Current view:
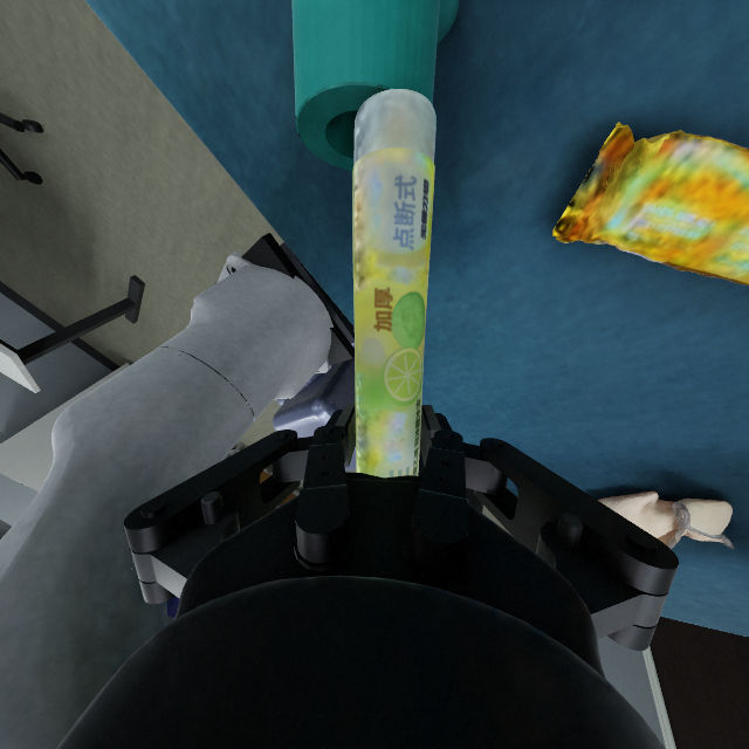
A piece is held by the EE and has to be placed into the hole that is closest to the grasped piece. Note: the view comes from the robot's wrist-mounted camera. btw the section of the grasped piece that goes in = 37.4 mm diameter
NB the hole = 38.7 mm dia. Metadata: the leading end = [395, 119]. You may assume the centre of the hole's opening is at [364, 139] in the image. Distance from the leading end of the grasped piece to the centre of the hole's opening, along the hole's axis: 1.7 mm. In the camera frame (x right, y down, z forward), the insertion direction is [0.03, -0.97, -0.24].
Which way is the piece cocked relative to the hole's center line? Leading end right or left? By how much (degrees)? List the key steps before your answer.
Leading end at [395, 119]
50 mm back along its center line: [392, 243]
If it were straight, that would be at [389, 243]
The difference has a component of 2.7 px right
At about 2.05 px/mm, that's 2.7 / 2.05 = 1.3 mm
Its back end leans asin(1.3 / 50) = 1° that way, so its leading end points left
Answer: Left, 1°
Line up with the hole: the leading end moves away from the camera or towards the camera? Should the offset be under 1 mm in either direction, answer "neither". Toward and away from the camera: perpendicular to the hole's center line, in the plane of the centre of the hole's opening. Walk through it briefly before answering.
Leading end at [395, 119], hole at [364, 139]
Gap along the axis ≈ 1.7 mm
Pushed straight in, it lands at [395, 114]
Its miss has a component of 25.9 px towards the camera
Scale that way ≈ 1.46 px/mm
Offset = 25.9 / 1.46 = 17.7 mm
Answer: Away
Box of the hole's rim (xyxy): [324, 110, 402, 160]
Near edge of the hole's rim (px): [362, 110]
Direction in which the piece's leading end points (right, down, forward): [0.01, -0.97, -0.25]
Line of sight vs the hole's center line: 62°
